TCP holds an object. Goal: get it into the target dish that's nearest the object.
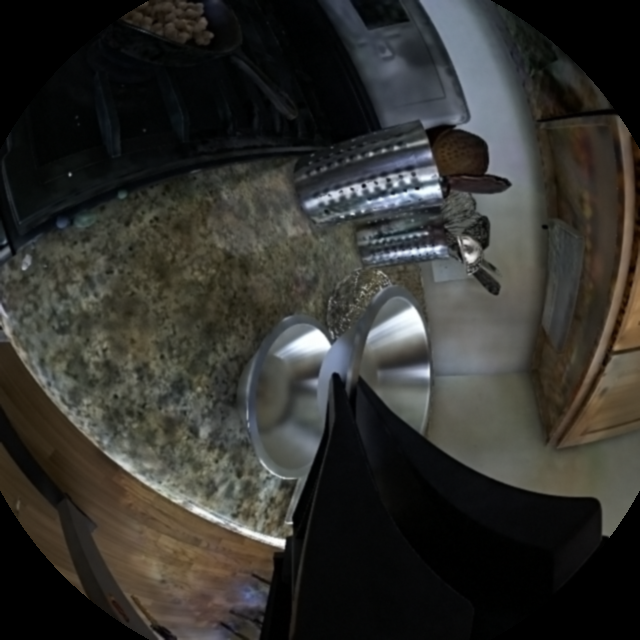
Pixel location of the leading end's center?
(347, 385)
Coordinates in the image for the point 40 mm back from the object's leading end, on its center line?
(395, 389)
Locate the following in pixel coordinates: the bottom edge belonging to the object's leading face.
(342, 432)
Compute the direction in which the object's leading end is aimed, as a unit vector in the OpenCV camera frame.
[-0.76, 0.07, 0.65]
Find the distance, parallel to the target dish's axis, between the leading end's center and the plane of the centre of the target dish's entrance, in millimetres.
35 mm
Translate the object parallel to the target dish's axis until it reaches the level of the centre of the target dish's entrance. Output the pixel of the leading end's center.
(309, 383)
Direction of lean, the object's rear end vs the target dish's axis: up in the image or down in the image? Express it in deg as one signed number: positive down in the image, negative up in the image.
4
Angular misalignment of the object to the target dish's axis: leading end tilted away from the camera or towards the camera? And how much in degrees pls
away, 11°
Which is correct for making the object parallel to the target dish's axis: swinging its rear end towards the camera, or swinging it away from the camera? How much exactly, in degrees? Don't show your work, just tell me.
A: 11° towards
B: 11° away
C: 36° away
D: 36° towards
B
